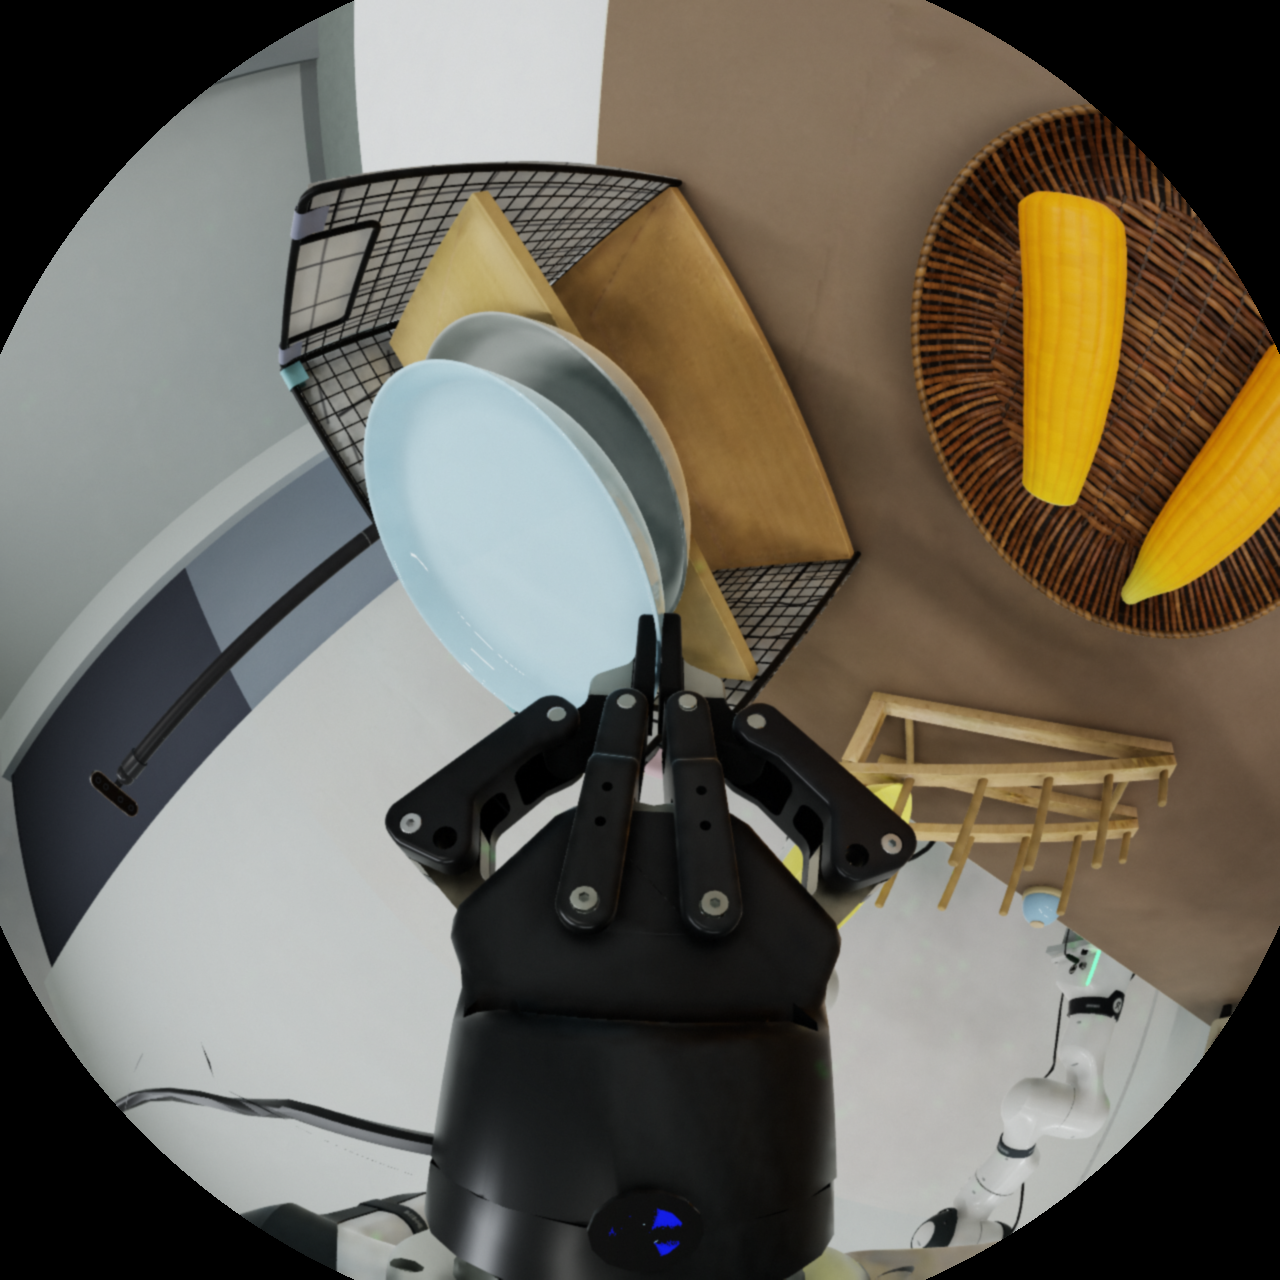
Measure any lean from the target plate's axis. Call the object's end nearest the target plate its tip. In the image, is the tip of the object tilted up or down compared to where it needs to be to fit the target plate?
down
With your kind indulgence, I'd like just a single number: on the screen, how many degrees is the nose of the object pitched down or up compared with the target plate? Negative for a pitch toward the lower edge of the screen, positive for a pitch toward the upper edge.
-4.0°
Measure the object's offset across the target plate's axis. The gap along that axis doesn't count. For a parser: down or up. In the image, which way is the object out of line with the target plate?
down
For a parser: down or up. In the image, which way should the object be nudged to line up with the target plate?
up
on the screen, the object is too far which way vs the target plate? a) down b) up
a
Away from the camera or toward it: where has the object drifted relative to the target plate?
Toward it
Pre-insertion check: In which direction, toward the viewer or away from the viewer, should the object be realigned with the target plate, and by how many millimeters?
Away from the viewer, 9 mm
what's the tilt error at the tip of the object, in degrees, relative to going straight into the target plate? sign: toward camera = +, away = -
-7.3°
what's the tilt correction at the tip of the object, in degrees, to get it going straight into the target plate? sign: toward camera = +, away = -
+7.3°
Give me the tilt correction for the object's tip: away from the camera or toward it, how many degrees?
Toward the camera, 7.3°
